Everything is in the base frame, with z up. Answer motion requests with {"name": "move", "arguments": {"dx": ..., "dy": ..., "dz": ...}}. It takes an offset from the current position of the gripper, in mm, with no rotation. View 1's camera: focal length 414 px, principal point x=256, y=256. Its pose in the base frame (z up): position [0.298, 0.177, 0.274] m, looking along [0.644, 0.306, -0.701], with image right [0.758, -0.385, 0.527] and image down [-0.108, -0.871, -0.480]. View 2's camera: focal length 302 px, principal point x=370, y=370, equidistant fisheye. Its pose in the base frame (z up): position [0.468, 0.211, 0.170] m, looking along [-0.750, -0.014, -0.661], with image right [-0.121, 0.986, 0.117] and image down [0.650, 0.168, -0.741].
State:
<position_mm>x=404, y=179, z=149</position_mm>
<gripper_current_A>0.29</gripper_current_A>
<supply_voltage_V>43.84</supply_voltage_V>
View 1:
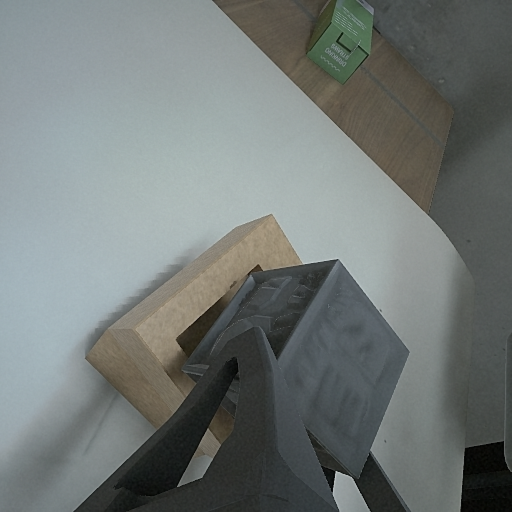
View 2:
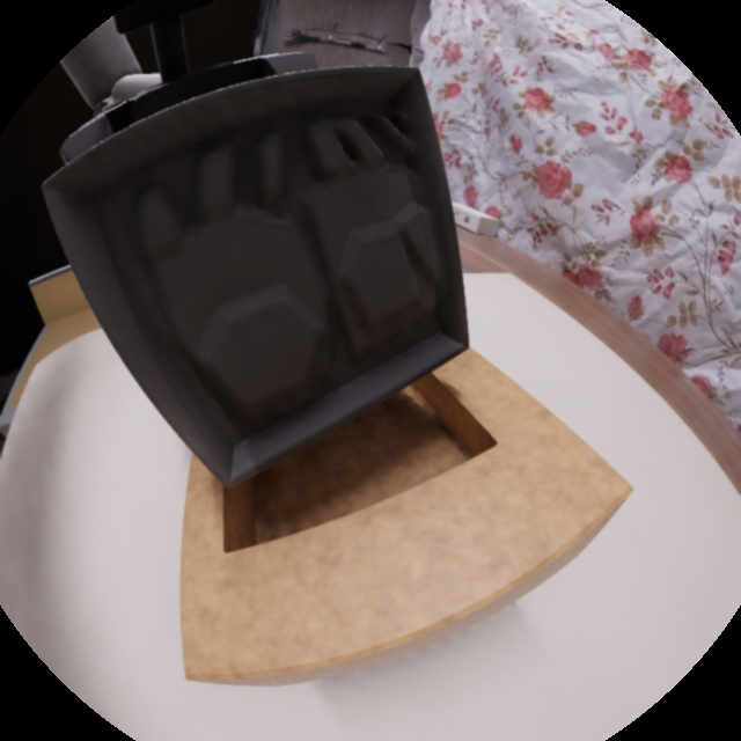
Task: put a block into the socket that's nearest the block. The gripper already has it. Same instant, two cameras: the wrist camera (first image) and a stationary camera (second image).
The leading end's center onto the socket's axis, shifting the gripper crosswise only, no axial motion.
{"name": "move", "arguments": {"dx": 7, "dy": 2, "dz": 1}}

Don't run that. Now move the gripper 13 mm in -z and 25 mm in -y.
{"name": "move", "arguments": {"dx": 0, "dy": -25, "dz": -13}}
